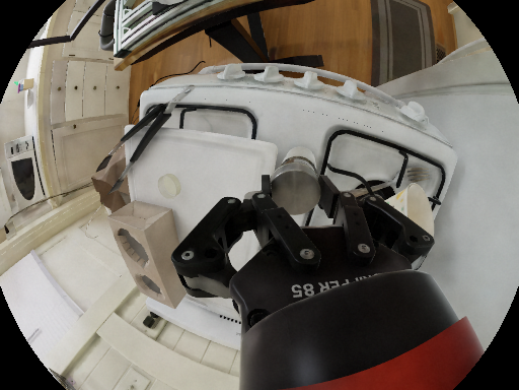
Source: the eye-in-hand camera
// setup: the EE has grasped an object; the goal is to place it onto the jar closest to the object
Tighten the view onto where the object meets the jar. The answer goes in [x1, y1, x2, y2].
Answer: [230, 120, 340, 230]
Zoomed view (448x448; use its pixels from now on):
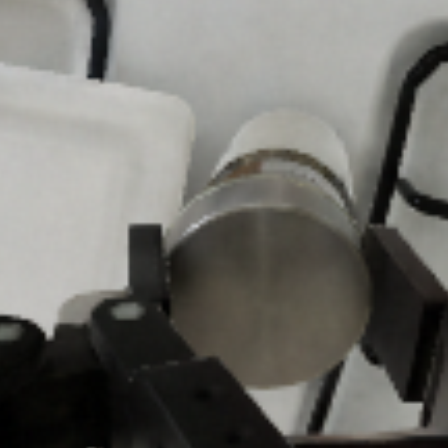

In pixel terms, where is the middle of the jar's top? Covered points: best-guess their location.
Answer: (273, 245)

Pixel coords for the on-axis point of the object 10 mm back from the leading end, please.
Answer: (264, 295)

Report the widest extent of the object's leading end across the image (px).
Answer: 208

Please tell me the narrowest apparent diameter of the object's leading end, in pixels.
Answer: 182

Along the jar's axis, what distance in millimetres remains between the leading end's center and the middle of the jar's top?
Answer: Hard to tell at this size: about 8 to 29 mm. A closer look would settle it.

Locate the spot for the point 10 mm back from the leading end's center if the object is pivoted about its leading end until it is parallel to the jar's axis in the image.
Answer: (259, 288)

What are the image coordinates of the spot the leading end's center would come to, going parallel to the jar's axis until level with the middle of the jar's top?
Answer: (269, 236)

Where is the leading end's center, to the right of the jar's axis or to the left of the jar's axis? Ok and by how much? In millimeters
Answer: 1.2 mm left

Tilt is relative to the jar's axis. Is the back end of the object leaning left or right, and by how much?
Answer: Right, 7°

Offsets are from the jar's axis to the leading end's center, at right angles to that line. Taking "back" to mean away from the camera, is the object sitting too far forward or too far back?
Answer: too far forward

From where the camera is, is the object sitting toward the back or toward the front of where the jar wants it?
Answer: front

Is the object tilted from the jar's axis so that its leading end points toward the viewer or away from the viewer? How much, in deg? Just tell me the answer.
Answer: 8° toward

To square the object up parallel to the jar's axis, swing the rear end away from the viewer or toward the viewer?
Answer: toward
